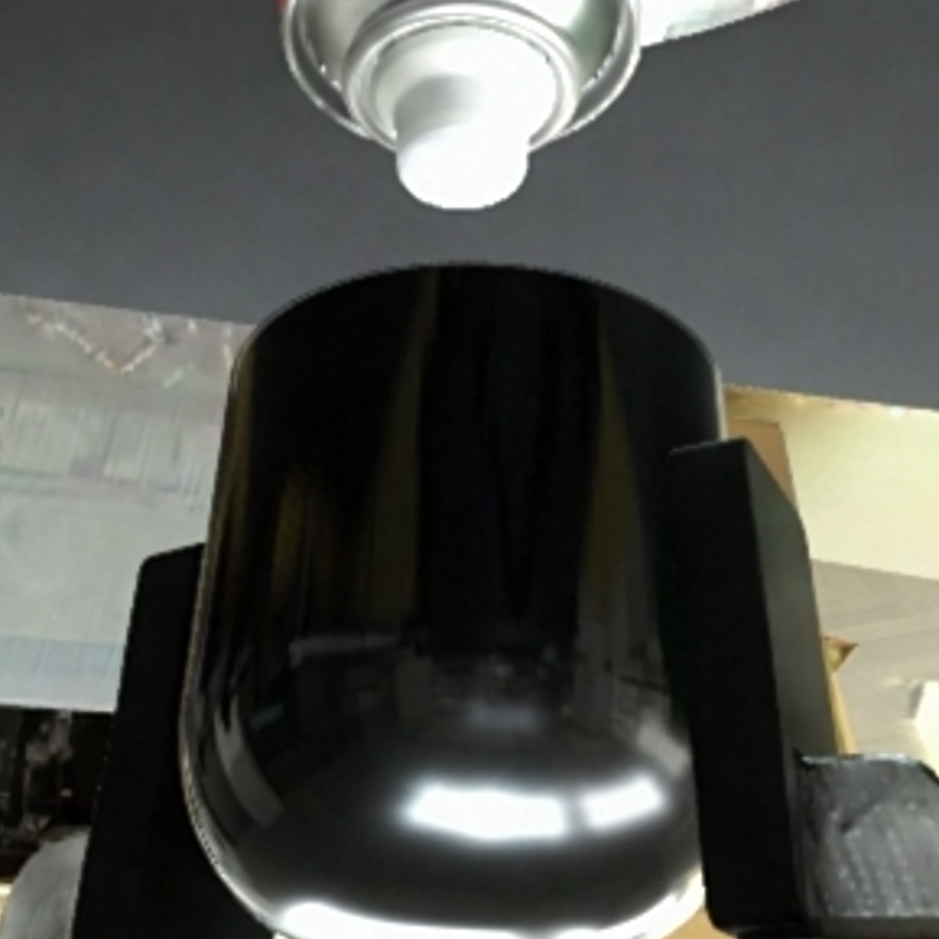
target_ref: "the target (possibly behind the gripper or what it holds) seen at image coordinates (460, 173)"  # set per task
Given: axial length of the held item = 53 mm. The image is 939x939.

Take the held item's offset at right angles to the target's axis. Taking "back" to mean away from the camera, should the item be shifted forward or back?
back
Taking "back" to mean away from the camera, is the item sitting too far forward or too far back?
too far forward
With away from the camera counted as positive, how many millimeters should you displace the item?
4.5 mm
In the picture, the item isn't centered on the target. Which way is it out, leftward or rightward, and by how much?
Rightward, 1.8 mm
